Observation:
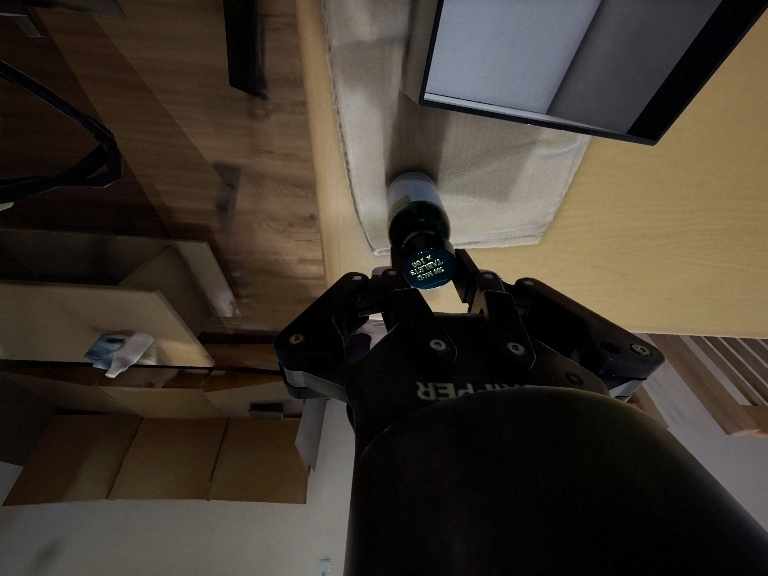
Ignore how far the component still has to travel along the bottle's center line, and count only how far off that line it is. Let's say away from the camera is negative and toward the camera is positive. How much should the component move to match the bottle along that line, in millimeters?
+3.4 mm
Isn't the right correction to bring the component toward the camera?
Yes
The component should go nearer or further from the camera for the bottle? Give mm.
Nearer, 3.4 mm.
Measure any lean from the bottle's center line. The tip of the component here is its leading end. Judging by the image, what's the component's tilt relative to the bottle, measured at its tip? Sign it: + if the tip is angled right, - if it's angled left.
3°
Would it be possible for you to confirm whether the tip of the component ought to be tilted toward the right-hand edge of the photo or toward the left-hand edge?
It ought to be tilted toward the left-hand edge.
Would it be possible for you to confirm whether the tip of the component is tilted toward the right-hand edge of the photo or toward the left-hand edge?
It is tilted toward the right-hand edge.
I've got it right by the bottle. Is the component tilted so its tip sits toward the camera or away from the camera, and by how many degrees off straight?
Tip toward the camera, 5°
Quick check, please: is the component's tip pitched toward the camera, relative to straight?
Yes
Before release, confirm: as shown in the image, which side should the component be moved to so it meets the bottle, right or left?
Left
